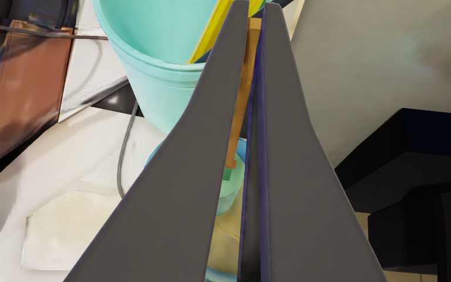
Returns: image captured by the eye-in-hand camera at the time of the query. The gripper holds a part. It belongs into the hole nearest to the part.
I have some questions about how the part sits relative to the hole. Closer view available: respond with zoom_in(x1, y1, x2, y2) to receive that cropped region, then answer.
zoom_in(170, 100, 270, 200)
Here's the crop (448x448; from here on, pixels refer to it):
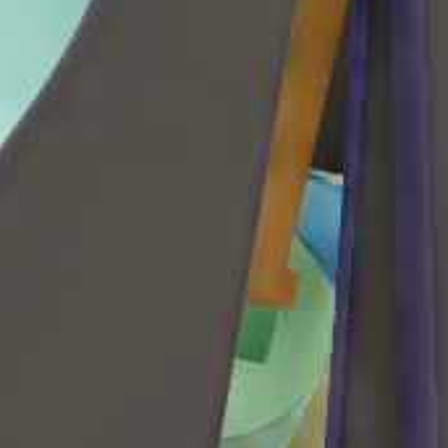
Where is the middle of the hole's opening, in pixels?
(210, 317)
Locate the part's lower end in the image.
(251, 292)
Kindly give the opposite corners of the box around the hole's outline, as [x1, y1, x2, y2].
[137, 269, 282, 365]
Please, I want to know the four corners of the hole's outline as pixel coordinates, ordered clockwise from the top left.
(154, 269), (282, 299), (268, 365), (137, 335)
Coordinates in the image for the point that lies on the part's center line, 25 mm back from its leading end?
(264, 218)
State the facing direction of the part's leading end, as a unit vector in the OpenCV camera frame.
[-0.05, 0.34, 0.94]
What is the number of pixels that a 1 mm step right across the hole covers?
8.9
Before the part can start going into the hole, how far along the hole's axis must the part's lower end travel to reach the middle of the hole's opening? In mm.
6 mm
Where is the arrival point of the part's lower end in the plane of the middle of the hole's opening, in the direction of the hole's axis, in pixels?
(247, 307)
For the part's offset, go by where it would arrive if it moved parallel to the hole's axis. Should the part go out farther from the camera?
No
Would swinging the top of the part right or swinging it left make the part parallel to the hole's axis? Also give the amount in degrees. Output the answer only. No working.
1° right
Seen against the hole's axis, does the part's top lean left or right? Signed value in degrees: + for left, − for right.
1
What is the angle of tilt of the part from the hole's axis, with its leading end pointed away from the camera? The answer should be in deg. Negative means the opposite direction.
0
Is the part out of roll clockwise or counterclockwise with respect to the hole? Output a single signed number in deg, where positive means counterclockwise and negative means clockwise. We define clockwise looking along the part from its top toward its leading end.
9
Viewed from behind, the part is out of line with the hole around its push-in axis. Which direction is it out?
Counterclockwise
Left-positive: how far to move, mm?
4 mm
